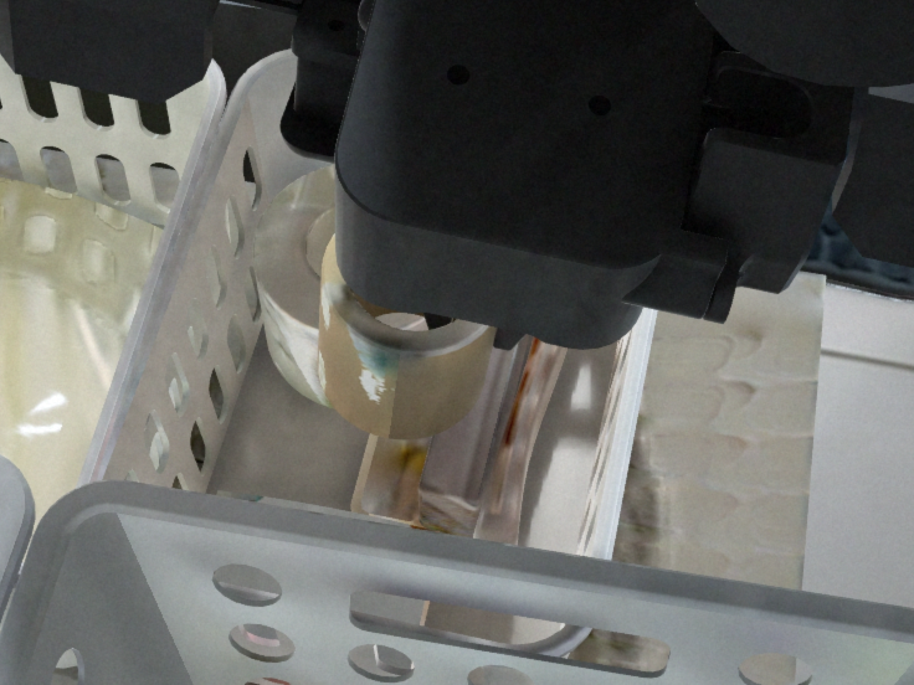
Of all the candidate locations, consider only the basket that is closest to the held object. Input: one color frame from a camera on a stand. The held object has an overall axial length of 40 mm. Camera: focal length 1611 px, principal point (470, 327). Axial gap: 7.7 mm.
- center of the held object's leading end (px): (402, 363)
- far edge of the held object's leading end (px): (399, 291)
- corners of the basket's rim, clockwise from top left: (263, 46), (678, 121), (573, 658), (69, 549)
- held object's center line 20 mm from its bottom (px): (408, 321)
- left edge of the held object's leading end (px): (317, 363)
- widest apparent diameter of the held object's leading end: 169 px
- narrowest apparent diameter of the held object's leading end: 147 px
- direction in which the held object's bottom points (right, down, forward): [-0.10, 0.50, 0.86]
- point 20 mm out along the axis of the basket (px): (398, 272)
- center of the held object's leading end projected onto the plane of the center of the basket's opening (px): (402, 380)
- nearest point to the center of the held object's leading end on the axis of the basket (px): (399, 300)
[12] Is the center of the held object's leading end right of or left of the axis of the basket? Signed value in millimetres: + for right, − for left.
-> 0.0
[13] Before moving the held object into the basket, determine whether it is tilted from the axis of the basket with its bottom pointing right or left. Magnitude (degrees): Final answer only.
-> left, 5°
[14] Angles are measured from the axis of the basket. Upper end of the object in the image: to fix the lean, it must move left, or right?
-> left
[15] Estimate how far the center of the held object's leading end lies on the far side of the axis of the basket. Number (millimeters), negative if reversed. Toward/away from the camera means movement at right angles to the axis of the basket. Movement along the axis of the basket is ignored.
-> -17.8
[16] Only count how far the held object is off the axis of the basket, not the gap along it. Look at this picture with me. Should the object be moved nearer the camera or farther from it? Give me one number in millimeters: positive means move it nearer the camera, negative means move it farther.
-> -17.8 mm
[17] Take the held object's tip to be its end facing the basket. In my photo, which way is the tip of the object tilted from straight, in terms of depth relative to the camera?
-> Away from the camera
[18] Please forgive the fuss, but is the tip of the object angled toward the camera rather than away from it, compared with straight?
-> No
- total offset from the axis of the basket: 17.8 mm
